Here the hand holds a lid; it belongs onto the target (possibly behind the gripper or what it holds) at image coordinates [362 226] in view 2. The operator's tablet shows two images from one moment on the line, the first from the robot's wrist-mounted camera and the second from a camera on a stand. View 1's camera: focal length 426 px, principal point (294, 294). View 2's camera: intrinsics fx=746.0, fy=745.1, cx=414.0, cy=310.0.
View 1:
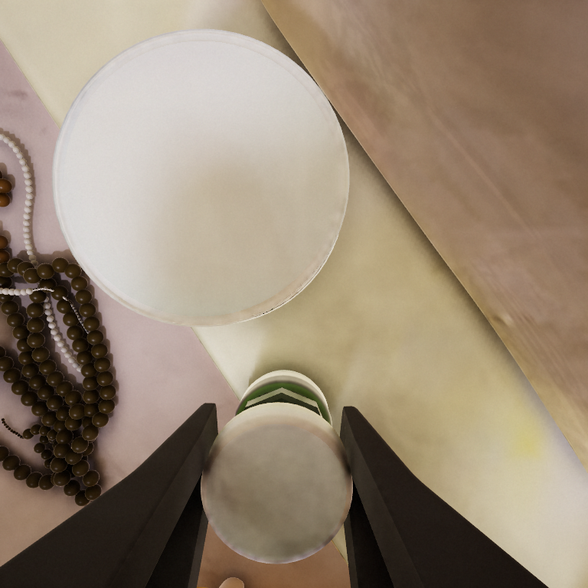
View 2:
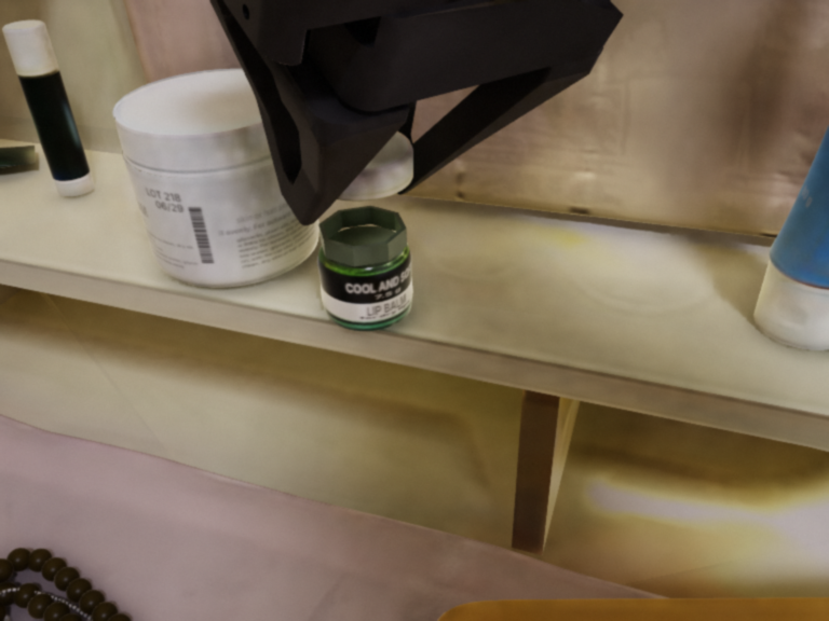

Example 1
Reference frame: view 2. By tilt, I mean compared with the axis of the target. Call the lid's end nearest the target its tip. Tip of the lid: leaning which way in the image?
Left
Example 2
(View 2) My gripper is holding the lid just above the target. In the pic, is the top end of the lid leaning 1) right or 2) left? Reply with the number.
1
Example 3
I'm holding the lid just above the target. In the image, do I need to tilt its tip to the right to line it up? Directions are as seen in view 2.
Yes
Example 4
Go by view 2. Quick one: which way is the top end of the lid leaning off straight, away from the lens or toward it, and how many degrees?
Toward the lens, 3°
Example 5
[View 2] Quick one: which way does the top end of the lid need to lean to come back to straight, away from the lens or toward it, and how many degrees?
Away from the lens, 3°
